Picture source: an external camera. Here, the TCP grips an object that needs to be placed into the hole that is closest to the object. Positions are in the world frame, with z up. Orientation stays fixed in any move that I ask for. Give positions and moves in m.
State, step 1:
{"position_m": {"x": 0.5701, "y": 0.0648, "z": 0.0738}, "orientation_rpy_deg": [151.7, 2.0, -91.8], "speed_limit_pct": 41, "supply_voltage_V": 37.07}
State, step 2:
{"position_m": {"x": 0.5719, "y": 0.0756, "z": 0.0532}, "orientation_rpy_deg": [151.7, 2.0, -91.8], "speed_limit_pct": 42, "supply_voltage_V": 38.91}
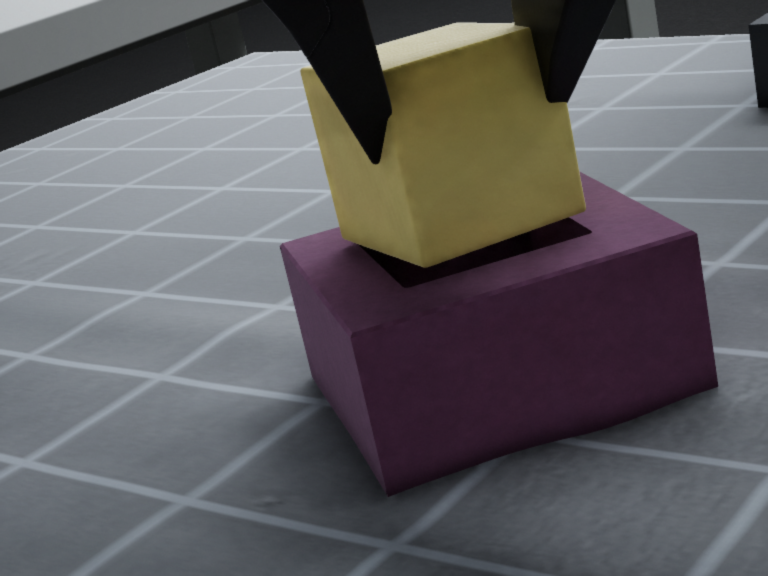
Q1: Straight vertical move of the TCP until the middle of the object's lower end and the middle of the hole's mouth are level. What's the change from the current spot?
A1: {"x": 0.0000, "y": 0.0000, "z": -0.0020}
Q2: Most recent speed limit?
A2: 42%
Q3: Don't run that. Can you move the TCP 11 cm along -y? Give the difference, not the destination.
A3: {"x": 0.0000, "y": -0.1100, "z": 0.0000}
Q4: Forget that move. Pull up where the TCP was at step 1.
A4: {"x": 0.5701, "y": 0.0648, "z": 0.0738}
